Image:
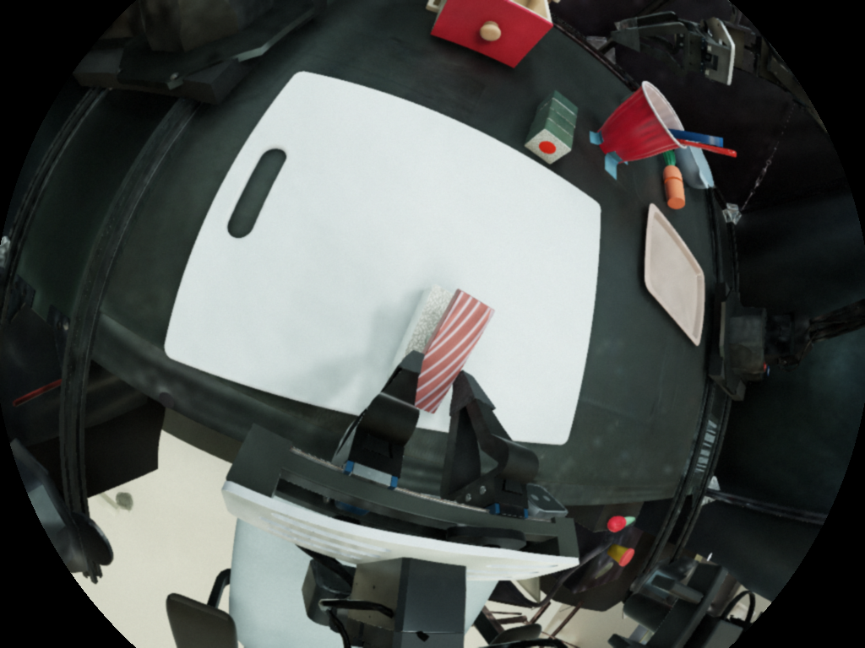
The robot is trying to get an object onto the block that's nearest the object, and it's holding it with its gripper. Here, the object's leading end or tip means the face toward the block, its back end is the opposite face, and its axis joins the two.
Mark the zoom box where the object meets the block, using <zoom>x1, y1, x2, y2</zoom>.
<zoom>340, 270, 520, 450</zoom>
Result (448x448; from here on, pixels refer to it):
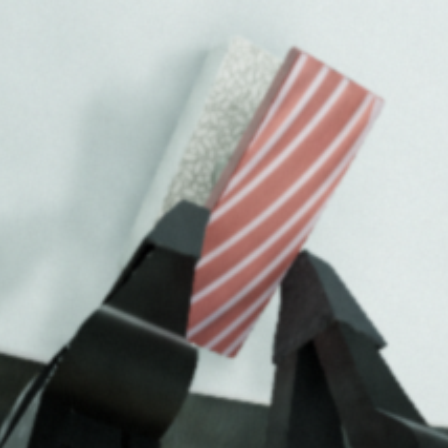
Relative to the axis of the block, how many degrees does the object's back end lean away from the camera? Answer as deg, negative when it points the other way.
-9
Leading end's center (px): (259, 202)
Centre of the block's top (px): (241, 180)
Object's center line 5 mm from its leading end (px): (263, 209)
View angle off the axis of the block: 20°
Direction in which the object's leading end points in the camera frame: [-0.15, -0.25, 0.96]
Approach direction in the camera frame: [-0.33, 0.05, 0.94]
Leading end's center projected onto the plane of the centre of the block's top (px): (240, 201)
